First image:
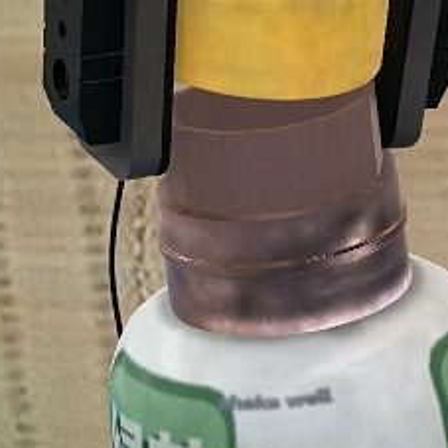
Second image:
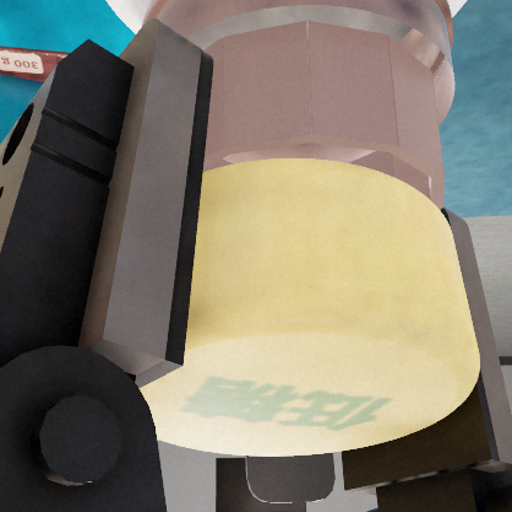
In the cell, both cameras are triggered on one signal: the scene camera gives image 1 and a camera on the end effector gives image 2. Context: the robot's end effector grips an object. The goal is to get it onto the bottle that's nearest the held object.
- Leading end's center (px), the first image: [253, 48]
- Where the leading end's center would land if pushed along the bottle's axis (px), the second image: [280, 216]
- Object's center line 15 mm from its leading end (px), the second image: [287, 389]
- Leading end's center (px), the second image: [281, 272]
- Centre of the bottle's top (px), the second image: [300, 209]

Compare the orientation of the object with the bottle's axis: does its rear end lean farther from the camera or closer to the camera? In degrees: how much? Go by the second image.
Closer, 14°

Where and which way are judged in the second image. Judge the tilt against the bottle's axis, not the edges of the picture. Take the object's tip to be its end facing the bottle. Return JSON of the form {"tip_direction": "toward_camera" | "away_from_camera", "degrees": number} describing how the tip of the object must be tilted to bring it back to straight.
{"tip_direction": "toward_camera", "degrees": 14}
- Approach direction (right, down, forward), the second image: [-0.02, -0.95, 0.32]
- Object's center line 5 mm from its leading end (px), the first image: [257, 19]
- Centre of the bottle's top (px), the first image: [265, 97]

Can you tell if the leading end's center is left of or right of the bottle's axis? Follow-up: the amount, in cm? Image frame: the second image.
Left, 0.25 cm

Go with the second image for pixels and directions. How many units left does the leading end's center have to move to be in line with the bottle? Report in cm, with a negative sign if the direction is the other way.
-0.25
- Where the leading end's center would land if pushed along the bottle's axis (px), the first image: [259, 92]
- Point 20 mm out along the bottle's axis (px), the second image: [306, 374]

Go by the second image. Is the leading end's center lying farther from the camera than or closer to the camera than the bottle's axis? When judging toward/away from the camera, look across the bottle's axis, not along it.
Farther

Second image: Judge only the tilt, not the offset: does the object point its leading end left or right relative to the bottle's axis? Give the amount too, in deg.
Left, 1°

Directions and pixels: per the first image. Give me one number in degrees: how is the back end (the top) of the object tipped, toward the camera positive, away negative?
+7°

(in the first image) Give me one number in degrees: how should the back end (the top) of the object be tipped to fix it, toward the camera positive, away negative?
-7°

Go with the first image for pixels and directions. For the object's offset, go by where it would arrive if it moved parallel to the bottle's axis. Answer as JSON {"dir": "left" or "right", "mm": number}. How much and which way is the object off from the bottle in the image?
{"dir": "left", "mm": 0.8}

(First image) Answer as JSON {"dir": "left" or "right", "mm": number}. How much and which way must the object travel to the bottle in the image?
{"dir": "right", "mm": 0.8}
